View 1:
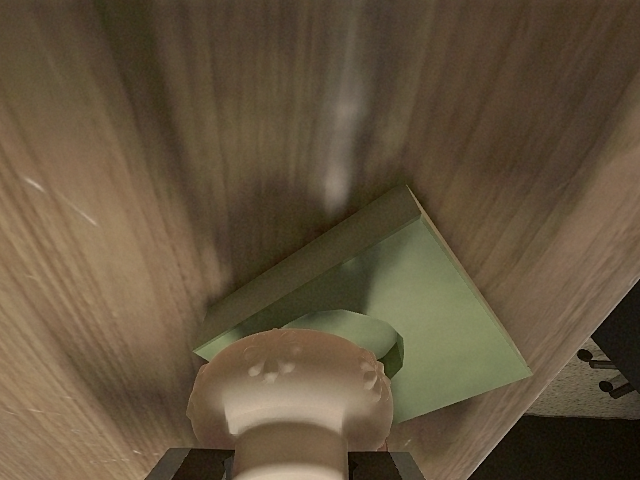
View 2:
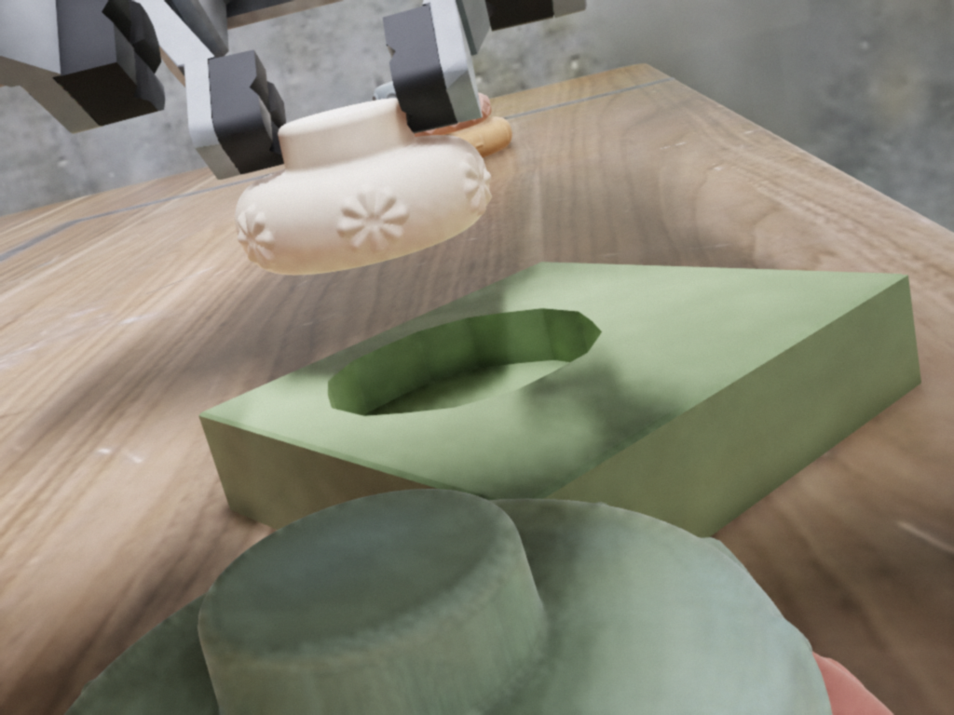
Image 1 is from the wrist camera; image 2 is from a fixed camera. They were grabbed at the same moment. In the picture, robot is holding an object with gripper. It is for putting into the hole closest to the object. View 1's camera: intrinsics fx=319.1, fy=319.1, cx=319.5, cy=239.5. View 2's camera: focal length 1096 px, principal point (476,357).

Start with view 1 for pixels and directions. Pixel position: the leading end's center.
(295,377)
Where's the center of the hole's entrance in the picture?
(334,359)
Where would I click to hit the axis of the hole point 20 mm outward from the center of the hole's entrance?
(337,412)
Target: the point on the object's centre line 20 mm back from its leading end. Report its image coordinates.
(291,456)
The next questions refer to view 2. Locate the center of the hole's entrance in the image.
(461,357)
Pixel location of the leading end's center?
(373,243)
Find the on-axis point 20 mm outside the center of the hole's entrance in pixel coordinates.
(435,257)
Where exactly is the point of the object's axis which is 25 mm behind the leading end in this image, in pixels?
(342,122)
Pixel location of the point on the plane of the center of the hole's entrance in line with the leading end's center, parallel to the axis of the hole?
(399,340)
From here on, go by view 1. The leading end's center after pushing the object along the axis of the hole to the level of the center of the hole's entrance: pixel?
(298,319)
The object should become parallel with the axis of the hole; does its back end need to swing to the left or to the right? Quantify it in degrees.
Left, 1 degree
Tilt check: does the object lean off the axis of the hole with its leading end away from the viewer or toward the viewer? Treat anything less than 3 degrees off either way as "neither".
neither
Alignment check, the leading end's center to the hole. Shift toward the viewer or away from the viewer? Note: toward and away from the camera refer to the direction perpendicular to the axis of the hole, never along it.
Away
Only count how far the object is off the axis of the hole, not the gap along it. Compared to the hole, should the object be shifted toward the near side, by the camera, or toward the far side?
Toward the far side, 22.2 mm.
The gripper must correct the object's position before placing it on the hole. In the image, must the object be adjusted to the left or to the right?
To the right
